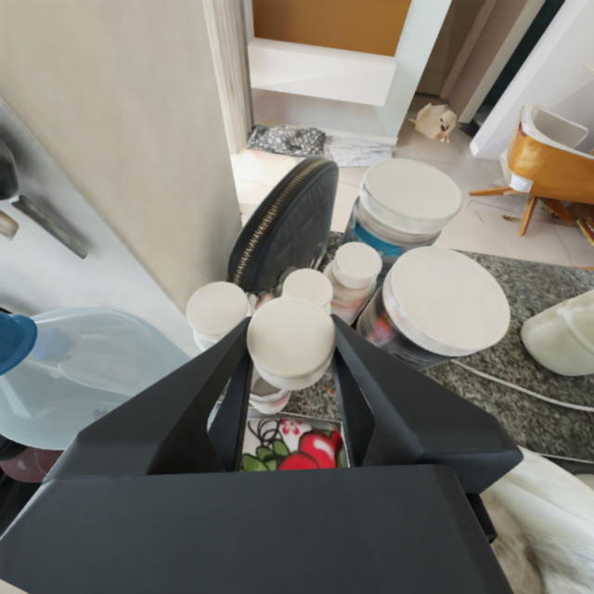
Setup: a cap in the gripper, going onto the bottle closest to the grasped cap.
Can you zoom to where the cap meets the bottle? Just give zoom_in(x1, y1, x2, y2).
zoom_in(190, 280, 400, 490)
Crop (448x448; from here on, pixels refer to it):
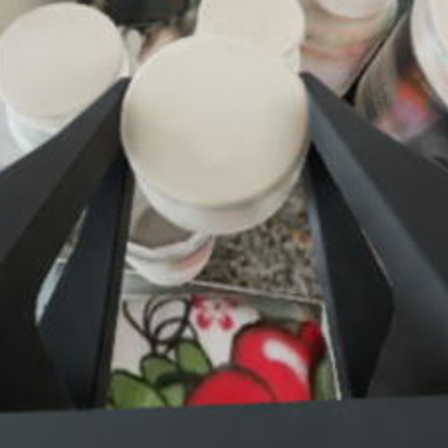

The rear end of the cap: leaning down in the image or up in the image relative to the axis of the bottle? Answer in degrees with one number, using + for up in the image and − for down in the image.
4.0

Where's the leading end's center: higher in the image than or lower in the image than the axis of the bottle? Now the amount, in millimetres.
Higher, 3.7 mm

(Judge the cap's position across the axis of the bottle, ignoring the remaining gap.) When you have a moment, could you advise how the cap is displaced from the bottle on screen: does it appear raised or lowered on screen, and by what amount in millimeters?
Raised, 3.7 mm

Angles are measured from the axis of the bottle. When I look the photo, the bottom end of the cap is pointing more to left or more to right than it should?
right

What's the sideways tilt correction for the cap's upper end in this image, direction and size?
Right, 3.5°

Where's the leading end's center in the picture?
[217, 149]

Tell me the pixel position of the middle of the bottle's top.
[158, 178]

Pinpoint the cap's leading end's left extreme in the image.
[135, 149]

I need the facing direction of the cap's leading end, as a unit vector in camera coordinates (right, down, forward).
[0.00, 0.56, 0.83]

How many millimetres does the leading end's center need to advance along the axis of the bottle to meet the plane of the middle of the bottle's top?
Unclear when looking along the axis: roughly 4 to 18 mm. A side view would settle it.

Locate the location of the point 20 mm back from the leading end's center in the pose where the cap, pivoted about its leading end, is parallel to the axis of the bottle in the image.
[222, 120]

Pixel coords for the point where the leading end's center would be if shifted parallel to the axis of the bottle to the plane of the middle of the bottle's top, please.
[215, 165]
